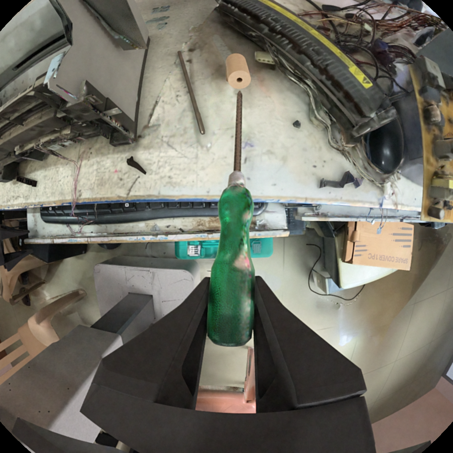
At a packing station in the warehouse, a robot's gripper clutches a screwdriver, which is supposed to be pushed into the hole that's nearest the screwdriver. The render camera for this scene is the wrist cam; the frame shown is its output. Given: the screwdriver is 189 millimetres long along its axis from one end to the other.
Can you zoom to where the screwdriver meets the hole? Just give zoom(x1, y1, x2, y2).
zoom(190, 50, 290, 150)
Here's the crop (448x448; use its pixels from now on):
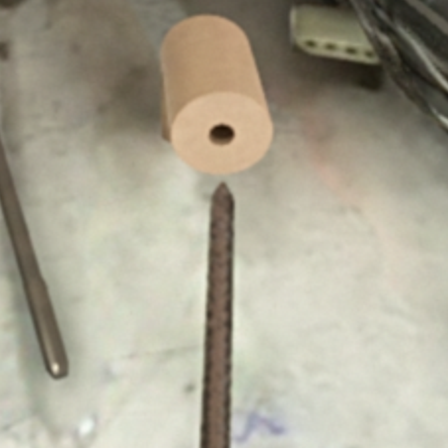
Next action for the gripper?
Tilt the screwdriver's rear end 6° right, pivoting on its leading end. Move the screwdriver 0.2 cm right and 0.1 cm to the far side. Then guide it straight in.
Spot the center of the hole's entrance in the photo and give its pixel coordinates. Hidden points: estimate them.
(221, 134)
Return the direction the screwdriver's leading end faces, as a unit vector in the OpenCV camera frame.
[0.05, -0.95, 0.31]
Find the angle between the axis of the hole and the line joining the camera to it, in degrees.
31
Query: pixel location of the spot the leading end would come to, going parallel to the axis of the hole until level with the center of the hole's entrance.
(213, 133)
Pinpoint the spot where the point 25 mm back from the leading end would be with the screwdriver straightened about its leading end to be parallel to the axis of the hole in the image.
(234, 257)
